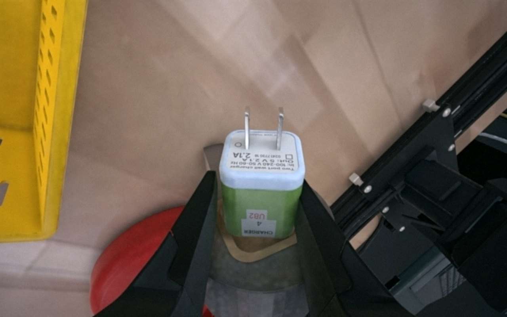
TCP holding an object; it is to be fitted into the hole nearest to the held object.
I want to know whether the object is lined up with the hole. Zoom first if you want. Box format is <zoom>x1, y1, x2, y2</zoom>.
<zoom>110, 90, 330, 310</zoom>
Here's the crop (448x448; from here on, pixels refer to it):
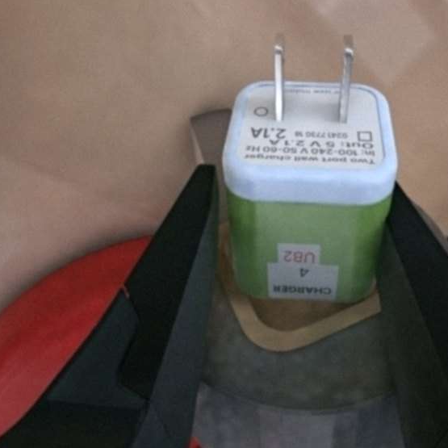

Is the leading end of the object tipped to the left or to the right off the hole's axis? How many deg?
Left, 1 degree

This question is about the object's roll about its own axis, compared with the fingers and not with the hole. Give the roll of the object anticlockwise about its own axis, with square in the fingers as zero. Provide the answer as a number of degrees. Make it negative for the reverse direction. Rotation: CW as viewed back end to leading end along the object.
-1

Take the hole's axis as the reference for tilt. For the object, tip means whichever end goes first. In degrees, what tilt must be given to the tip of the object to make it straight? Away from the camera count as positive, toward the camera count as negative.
-2°

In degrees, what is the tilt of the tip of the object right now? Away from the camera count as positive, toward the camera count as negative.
+2°

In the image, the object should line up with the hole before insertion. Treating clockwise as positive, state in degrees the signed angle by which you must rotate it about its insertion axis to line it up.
-29°

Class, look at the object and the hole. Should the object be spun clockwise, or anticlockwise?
anticlockwise
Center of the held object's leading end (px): (305, 248)
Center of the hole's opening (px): (305, 258)
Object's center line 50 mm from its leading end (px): (312, 76)
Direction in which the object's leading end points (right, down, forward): [-0.01, 0.78, 0.63]
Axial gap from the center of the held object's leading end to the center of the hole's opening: 0.4 cm
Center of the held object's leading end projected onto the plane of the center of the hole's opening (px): (305, 258)
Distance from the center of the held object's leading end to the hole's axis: 0.0 cm
